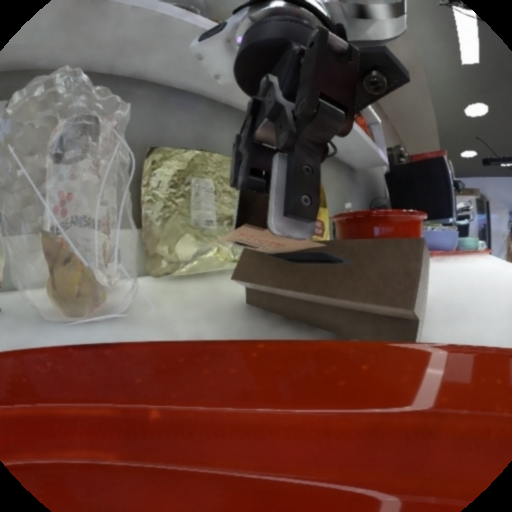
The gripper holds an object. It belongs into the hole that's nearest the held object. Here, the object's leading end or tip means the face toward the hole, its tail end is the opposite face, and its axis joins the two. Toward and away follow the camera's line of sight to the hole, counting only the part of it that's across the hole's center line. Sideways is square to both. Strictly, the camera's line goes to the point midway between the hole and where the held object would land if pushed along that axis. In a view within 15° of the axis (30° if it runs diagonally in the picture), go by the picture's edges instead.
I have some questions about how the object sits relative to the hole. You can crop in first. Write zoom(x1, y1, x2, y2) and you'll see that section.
zoom(210, 110, 470, 370)
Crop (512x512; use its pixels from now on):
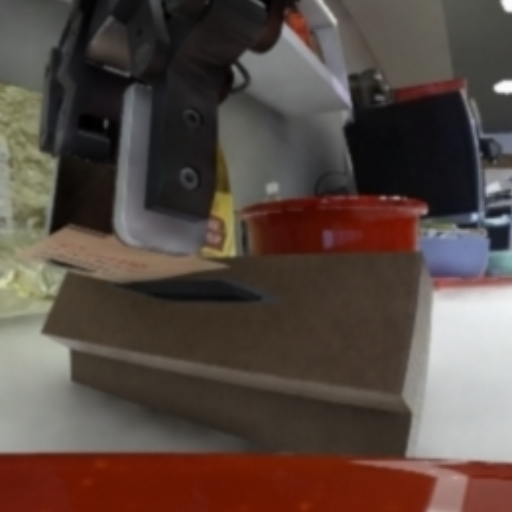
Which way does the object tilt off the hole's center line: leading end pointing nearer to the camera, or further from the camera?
nearer
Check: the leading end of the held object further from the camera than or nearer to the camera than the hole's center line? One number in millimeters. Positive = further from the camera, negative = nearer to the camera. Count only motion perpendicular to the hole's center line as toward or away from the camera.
-6.9
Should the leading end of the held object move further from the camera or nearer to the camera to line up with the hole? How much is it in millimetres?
6.9 mm further
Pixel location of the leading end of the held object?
(166, 277)
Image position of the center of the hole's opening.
(175, 290)
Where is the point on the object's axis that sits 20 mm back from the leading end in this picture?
(107, 262)
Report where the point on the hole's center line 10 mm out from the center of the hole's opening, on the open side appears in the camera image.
(156, 276)
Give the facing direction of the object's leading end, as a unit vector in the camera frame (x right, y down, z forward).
[0.92, 0.20, 0.34]
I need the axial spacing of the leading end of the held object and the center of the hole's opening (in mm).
12.4
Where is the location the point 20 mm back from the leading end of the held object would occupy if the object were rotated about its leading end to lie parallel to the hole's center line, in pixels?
(121, 244)
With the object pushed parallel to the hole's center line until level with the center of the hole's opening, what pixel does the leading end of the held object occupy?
(189, 294)
